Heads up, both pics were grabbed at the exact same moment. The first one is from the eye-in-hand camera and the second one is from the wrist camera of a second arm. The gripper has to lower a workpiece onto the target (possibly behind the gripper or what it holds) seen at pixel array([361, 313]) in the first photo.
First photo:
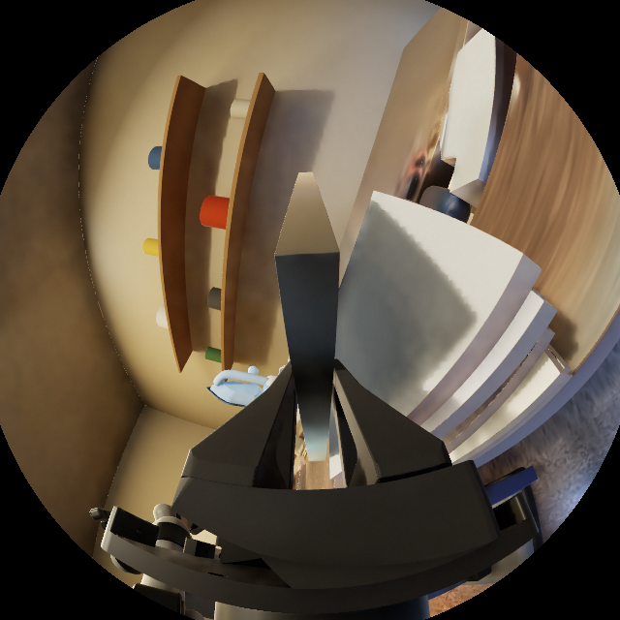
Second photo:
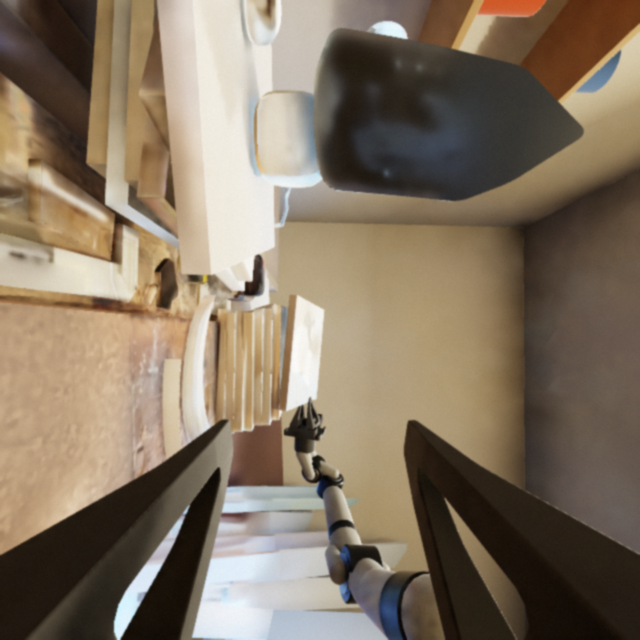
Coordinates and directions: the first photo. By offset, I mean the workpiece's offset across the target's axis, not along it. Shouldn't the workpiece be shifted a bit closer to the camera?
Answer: Yes
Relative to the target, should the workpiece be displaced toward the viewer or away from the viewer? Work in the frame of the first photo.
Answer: Toward the viewer
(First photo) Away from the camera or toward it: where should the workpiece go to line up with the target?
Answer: Toward it
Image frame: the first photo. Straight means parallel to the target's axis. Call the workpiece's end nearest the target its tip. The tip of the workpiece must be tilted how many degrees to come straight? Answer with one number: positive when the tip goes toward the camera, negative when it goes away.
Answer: -6.8°
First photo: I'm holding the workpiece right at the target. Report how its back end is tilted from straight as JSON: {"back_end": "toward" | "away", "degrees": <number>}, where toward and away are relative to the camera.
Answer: {"back_end": "away", "degrees": 6.8}
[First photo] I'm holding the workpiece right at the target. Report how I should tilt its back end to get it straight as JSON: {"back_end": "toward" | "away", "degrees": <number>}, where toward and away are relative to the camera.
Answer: {"back_end": "toward", "degrees": 6.8}
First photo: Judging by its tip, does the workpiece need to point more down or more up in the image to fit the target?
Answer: down
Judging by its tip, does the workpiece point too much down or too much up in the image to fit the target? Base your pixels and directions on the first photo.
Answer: up
